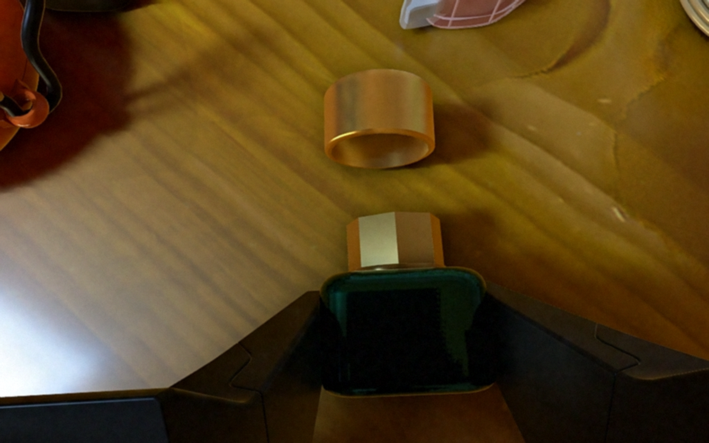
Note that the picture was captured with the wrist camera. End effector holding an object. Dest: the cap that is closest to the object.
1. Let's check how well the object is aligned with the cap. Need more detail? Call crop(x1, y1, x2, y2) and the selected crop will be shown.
crop(220, 90, 560, 430)
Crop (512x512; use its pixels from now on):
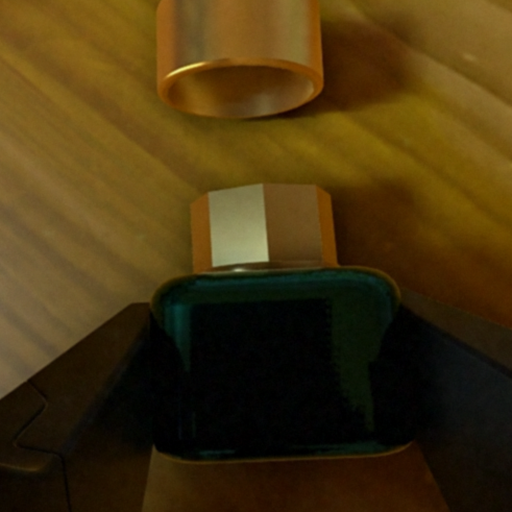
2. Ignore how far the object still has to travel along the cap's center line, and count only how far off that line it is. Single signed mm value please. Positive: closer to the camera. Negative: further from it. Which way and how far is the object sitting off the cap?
-2.9
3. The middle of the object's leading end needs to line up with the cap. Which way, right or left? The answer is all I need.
Left
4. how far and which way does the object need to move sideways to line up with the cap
3.0 mm left
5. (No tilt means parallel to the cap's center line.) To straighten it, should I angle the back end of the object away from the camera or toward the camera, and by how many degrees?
Away from the camera, 3 degrees
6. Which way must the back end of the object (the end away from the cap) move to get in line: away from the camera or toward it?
Away from the camera
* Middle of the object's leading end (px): [259, 197]
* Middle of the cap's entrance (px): [239, 93]
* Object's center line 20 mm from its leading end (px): [267, 308]
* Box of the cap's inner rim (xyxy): [167, 65, 312, 116]
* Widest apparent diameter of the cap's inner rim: 146 px
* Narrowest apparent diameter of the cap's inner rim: 51 px
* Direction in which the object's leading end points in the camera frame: [-0.04, -0.97, 0.24]
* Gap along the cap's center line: 19.1 mm
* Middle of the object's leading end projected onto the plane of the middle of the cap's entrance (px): [256, 98]
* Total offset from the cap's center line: 4.2 mm
